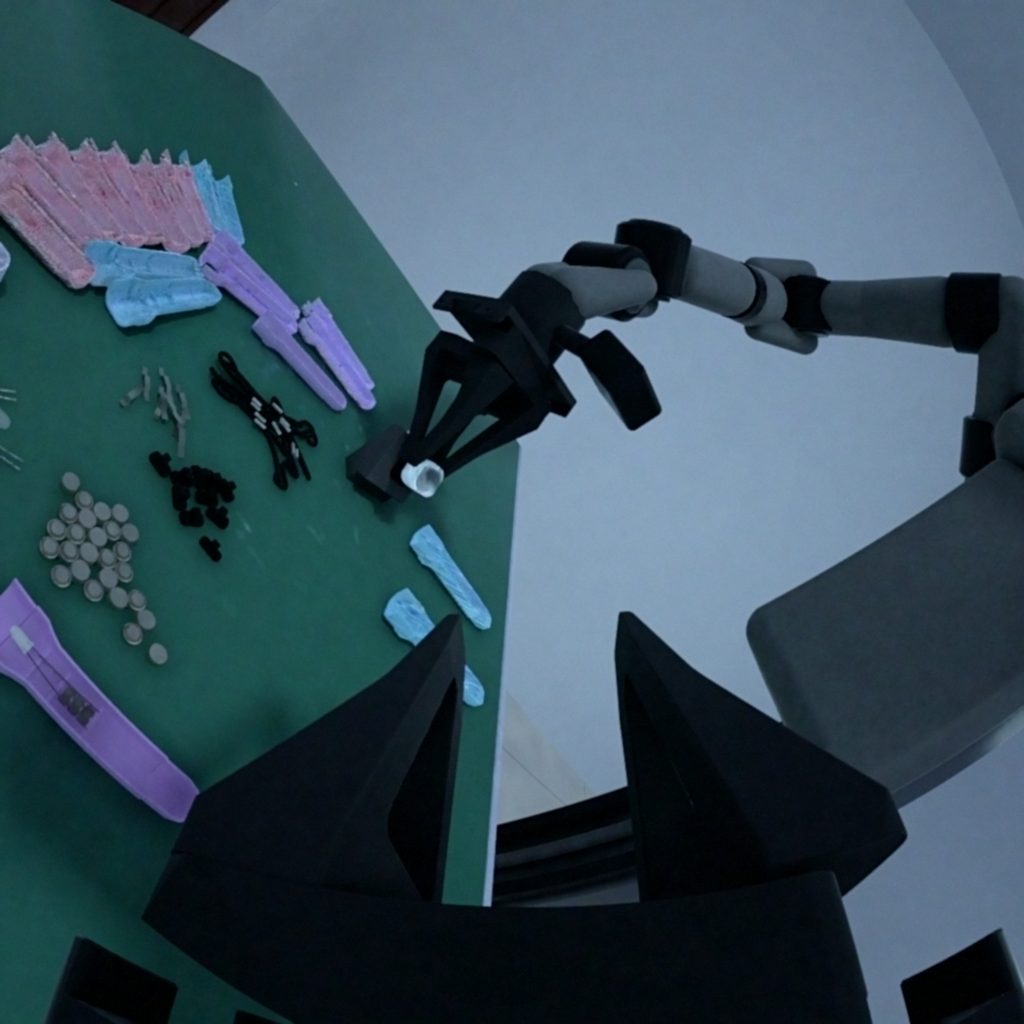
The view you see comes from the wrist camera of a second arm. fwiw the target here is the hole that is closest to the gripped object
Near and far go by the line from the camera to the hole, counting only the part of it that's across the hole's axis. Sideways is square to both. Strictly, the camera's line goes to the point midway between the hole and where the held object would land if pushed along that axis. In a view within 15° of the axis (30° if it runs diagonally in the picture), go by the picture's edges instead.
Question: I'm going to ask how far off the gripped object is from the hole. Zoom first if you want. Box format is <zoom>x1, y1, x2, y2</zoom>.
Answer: <zoom>360, 420, 460, 520</zoom>
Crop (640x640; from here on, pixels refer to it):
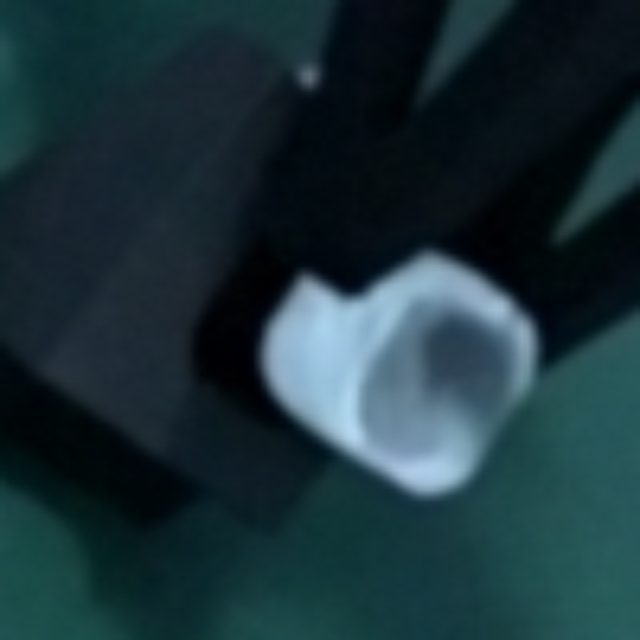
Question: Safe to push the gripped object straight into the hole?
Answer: Not yet. Swing the gripped object's rear end 8° toward the bottom of the picture, pivoting on its leading end. Shift the gripped object 2.7 mm toward the bottom of the picture and 3.4 mm further from the camera. Then slide it straight in.
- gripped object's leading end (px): (341, 330)
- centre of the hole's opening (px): (291, 325)
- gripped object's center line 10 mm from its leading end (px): (400, 360)
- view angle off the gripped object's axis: 40°
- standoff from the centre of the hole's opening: 10.9 mm
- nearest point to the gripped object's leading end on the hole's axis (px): (344, 368)
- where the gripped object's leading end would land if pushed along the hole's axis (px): (287, 287)
